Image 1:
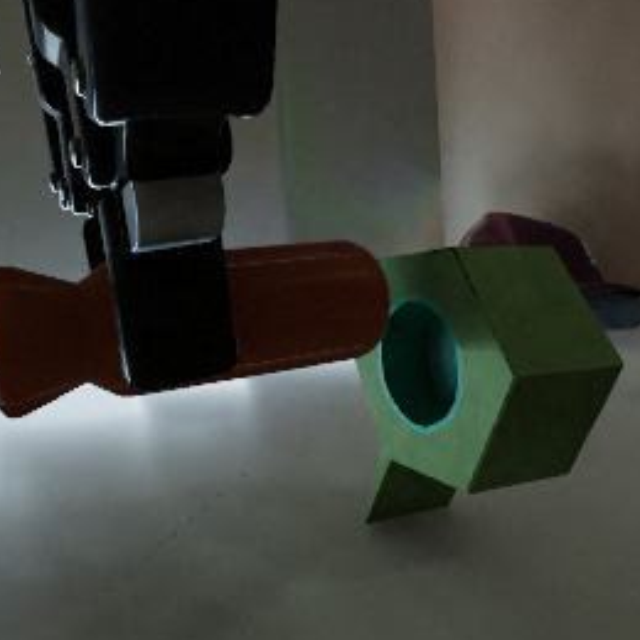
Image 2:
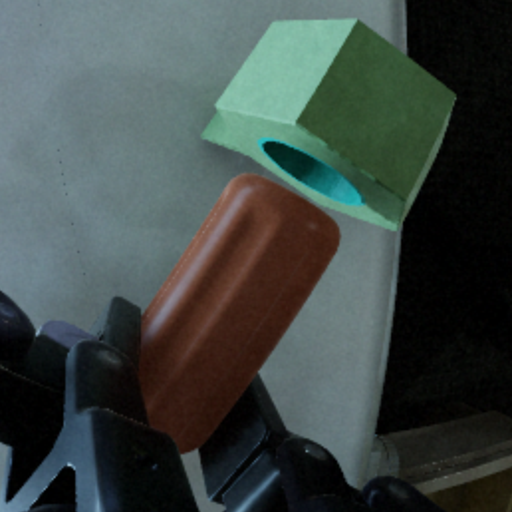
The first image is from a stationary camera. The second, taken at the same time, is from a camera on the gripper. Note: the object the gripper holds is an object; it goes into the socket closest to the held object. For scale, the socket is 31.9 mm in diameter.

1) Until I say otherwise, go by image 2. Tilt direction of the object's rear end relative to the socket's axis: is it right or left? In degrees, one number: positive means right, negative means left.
1
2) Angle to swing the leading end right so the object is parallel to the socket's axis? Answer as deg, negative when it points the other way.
1
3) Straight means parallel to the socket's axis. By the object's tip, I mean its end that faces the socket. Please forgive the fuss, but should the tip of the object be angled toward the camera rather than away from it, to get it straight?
No
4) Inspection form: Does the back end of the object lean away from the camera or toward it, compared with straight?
The back end leans 4° away from the camera.
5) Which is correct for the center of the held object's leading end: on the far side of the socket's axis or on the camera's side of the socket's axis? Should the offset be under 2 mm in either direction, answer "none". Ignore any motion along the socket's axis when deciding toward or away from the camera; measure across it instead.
camera's side
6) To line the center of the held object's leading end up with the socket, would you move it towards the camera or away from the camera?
away
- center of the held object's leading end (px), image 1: (362, 297)
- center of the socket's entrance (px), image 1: (415, 363)
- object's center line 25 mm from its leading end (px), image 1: (276, 308)
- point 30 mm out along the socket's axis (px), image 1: (310, 372)
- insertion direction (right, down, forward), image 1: [0.94, -0.03, 0.34]
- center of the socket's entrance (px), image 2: (310, 173)
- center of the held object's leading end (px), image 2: (293, 198)
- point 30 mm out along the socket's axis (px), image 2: (252, 265)
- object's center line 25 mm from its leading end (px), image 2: (237, 287)
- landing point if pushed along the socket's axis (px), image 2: (318, 157)
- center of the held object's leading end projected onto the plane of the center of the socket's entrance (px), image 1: (400, 295)
